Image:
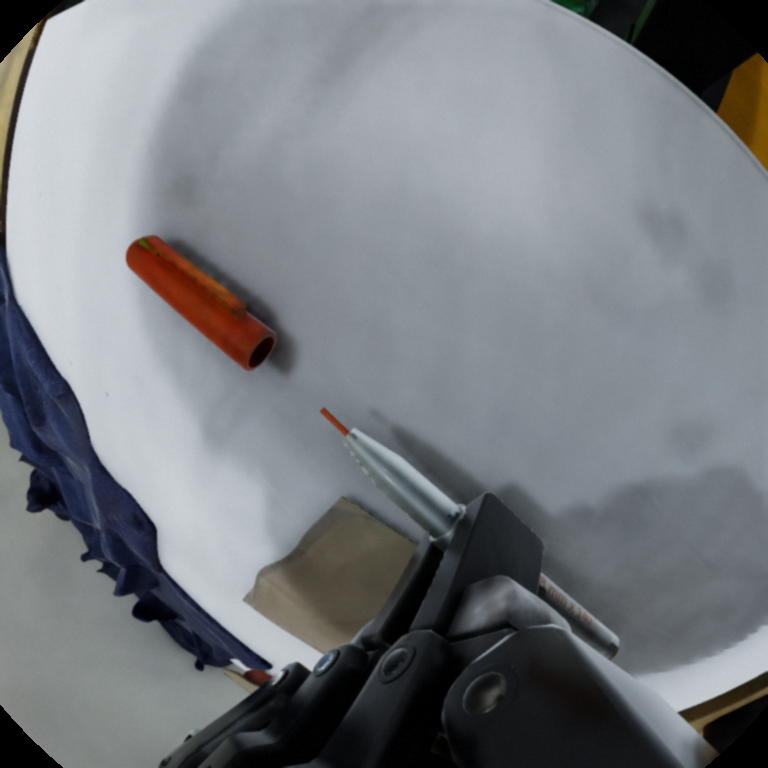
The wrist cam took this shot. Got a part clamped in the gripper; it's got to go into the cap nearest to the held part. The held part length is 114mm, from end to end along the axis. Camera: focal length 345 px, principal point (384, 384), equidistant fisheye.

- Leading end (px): (321, 409)
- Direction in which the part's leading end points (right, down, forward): [-0.73, -0.67, 0.07]

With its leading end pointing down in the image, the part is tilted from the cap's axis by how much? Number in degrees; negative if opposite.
-7

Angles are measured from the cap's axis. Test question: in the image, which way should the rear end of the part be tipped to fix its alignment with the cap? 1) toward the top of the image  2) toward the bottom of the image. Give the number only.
1
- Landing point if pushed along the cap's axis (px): (247, 352)
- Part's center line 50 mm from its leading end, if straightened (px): (498, 531)
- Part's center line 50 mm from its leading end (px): (481, 552)
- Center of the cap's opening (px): (261, 352)
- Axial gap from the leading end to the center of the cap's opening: 23 mm

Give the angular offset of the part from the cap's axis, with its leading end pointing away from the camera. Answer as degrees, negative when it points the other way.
0

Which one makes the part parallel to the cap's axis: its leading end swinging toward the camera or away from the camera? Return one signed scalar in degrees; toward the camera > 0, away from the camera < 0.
0

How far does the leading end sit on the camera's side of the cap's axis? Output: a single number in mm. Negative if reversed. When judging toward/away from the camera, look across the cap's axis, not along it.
7

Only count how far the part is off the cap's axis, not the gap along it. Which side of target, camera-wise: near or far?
Near.
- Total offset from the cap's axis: 8 mm
